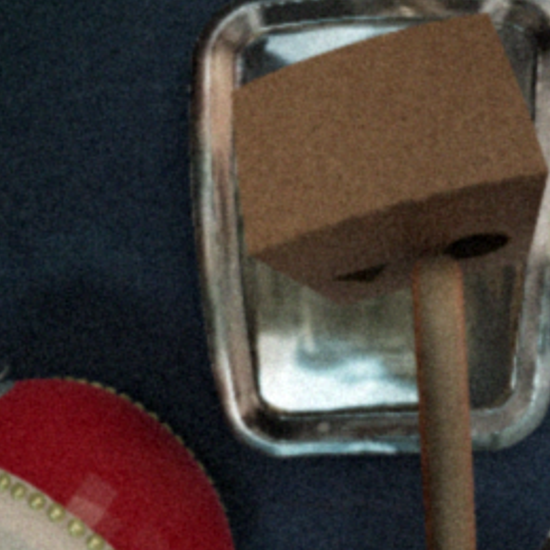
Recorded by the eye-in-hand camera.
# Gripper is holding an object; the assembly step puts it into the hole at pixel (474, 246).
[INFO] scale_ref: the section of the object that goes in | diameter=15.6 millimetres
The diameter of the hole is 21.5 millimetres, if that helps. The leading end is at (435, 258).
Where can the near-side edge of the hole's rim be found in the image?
(473, 235)
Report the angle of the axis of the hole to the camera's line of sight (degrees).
71.3
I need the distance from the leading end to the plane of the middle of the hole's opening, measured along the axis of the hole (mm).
1.6
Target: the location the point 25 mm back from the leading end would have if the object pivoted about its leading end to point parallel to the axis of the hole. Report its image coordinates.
(453, 332)
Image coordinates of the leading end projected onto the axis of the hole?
(476, 250)
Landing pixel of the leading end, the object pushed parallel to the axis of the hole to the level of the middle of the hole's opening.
(434, 253)
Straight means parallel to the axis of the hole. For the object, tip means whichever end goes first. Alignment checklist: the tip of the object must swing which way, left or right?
left
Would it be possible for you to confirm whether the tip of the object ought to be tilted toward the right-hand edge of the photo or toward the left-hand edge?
It ought to be tilted toward the left-hand edge.
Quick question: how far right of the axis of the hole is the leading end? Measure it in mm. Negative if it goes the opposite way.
-12.8
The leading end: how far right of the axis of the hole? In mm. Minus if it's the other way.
-12.8
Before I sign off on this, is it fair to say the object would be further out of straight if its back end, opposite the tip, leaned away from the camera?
No
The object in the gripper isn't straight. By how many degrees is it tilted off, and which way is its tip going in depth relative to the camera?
2.2°, tip away from the camera
